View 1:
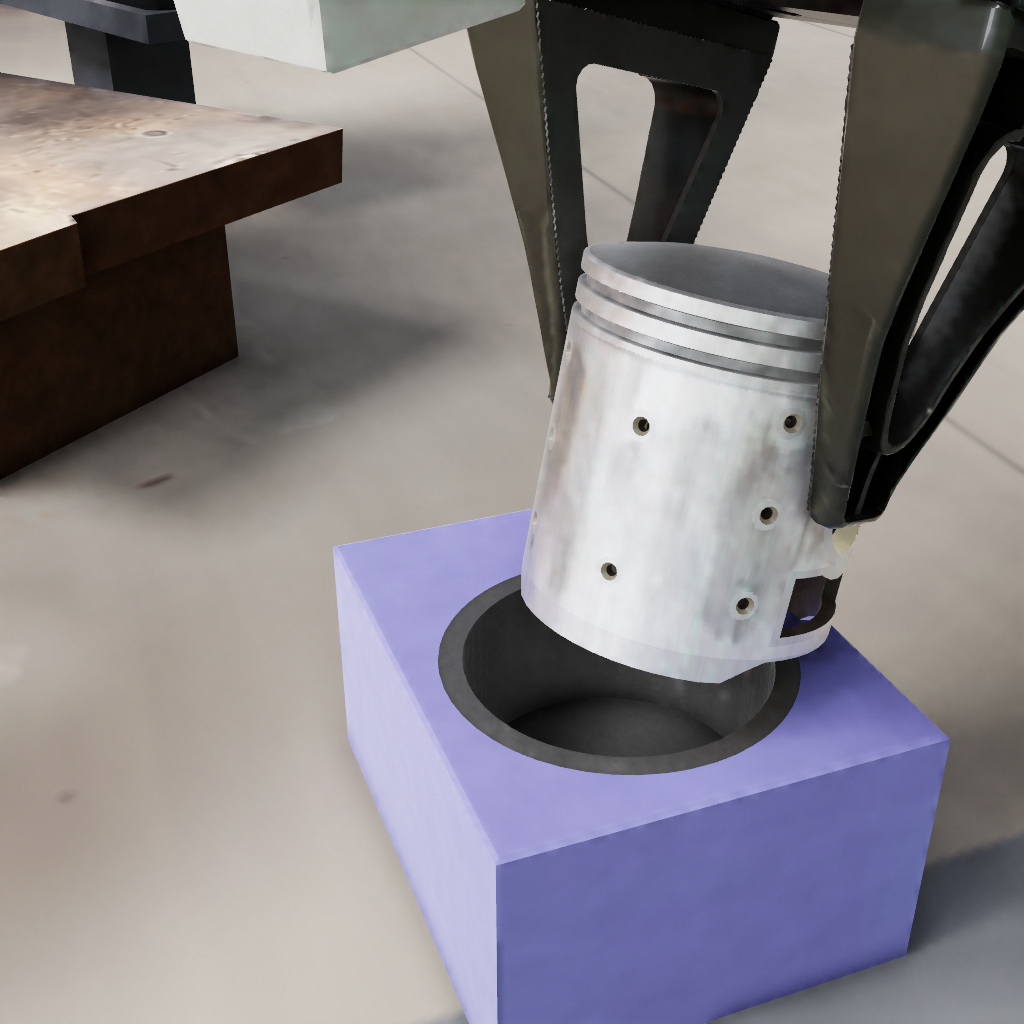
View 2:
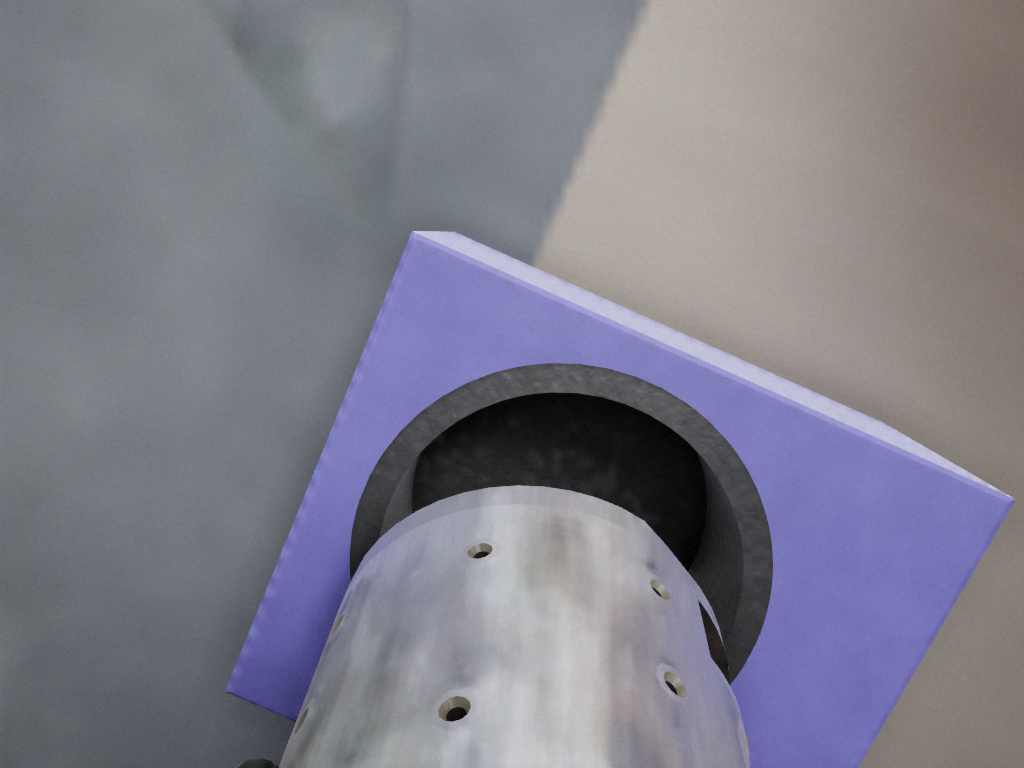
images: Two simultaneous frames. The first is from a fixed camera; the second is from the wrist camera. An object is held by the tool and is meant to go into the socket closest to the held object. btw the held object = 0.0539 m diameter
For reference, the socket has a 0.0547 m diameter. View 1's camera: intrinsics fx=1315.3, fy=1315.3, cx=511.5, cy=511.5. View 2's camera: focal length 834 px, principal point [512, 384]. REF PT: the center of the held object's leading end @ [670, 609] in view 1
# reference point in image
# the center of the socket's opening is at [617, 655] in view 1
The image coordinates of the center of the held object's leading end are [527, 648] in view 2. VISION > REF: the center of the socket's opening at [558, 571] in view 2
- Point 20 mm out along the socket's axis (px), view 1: [622, 558]
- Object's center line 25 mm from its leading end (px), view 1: [702, 476]
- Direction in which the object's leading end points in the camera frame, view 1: [-0.17, 0.92, 0.34]
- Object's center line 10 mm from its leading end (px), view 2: [523, 701]
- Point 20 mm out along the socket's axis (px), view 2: [559, 634]
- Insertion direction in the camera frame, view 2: [0.05, -0.18, 0.98]
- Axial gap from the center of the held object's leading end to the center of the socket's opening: 0.0079 m
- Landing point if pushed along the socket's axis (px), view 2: [528, 623]
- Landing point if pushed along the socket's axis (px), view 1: [667, 646]
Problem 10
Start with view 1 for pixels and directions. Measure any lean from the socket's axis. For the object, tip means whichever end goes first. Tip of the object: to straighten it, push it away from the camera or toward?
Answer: Away
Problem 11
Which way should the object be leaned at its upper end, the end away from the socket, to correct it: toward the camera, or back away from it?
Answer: Toward the camera
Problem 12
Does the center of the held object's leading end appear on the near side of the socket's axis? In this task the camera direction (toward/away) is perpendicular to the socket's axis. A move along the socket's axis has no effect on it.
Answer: No
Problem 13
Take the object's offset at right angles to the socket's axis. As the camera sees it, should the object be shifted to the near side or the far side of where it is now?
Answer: the near side
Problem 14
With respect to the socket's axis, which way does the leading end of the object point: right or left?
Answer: Left
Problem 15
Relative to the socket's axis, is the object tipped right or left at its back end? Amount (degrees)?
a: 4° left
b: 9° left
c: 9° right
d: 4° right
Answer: c
